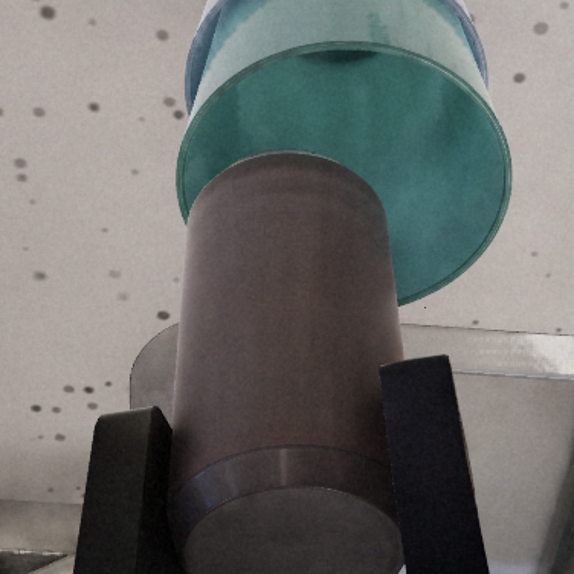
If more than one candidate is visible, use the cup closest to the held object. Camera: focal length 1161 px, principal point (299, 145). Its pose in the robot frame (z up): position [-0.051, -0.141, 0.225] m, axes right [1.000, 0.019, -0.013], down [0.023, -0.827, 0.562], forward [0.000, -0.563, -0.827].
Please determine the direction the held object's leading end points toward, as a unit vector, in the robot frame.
[-0.04, 0.07, -1.00]
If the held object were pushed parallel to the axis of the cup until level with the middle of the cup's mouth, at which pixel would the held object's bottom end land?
(287, 198)
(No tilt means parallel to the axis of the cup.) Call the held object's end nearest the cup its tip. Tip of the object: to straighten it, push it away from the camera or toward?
Away
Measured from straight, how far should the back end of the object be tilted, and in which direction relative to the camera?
4°, toward the camera
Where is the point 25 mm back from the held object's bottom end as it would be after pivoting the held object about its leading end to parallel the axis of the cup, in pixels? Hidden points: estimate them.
(282, 337)
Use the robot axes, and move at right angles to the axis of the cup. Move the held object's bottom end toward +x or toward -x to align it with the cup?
+x
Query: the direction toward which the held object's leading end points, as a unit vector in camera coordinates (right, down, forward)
[-0.02, -0.62, 0.79]
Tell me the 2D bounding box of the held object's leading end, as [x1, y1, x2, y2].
[198, 144, 374, 276]
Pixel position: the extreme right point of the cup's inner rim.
(503, 188)
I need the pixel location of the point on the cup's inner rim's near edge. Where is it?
(345, 48)
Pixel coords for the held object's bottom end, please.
(286, 213)
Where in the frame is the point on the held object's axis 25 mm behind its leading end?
(290, 347)
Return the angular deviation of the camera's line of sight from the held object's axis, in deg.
42
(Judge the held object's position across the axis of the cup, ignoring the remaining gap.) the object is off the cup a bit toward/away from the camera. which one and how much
away, 1.9 mm
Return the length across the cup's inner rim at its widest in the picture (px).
319
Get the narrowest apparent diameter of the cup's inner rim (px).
254
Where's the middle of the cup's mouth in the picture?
(343, 187)
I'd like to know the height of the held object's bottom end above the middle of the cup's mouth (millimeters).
3.6
